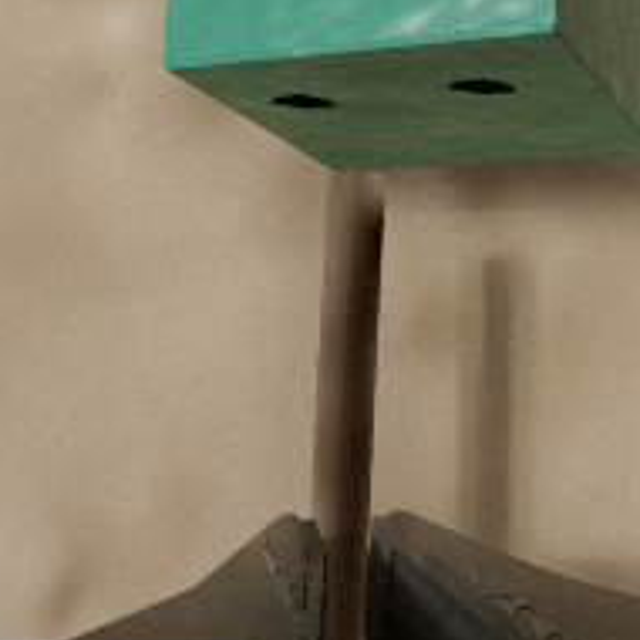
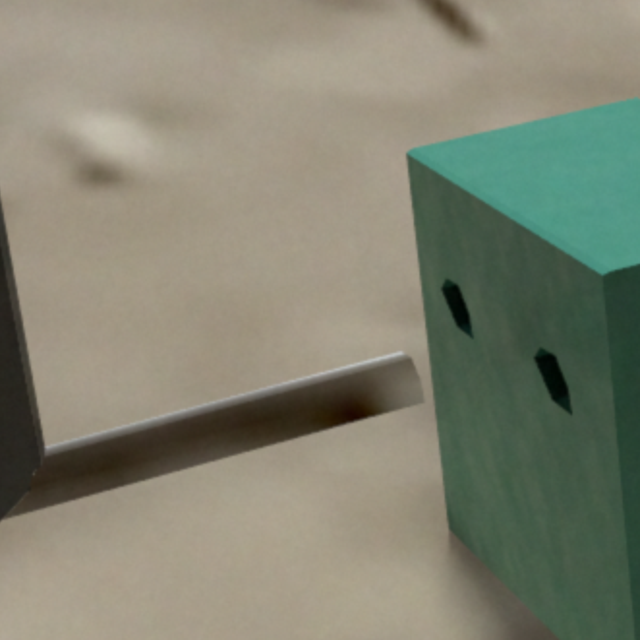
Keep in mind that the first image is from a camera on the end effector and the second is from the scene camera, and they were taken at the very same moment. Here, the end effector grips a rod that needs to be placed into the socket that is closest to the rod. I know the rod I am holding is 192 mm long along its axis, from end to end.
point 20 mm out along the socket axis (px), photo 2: (191, 371)
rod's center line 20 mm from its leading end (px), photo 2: (136, 450)
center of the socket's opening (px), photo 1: (300, 102)
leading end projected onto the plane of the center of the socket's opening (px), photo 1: (362, 107)
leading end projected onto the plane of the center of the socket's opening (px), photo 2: (484, 357)
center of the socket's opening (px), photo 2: (455, 304)

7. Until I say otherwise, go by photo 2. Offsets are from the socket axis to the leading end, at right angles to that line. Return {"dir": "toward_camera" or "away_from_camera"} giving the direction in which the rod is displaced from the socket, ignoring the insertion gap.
{"dir": "toward_camera"}

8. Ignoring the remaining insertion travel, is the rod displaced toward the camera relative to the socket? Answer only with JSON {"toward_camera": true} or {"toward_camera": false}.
{"toward_camera": true}
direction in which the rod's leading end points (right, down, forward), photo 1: [0.05, -0.99, 0.10]

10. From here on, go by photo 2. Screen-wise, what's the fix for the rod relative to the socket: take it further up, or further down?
Take it further up on the screen.

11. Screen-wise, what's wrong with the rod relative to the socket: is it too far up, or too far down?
It's too far down on the screen.
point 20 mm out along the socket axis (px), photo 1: (286, 345)
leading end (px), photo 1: (358, 173)
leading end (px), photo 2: (412, 376)
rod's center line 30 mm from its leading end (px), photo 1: (338, 543)
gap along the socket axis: 5.5 mm

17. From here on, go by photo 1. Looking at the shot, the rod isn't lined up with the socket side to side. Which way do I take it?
Left

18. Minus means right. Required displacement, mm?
5.1 mm

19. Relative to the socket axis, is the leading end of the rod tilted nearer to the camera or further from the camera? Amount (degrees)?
nearer, 1 deg
